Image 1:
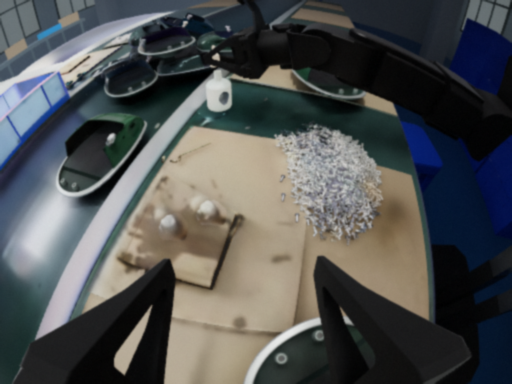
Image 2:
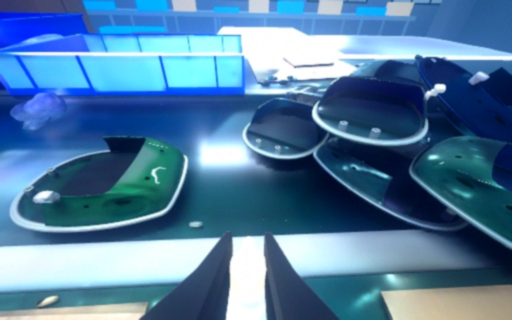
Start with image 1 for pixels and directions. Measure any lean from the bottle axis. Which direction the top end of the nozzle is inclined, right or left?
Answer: It is inclined to the left.
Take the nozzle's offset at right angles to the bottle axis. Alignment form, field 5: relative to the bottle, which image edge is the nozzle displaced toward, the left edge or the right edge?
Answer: Left edge
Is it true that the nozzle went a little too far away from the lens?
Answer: No
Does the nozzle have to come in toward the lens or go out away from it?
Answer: out
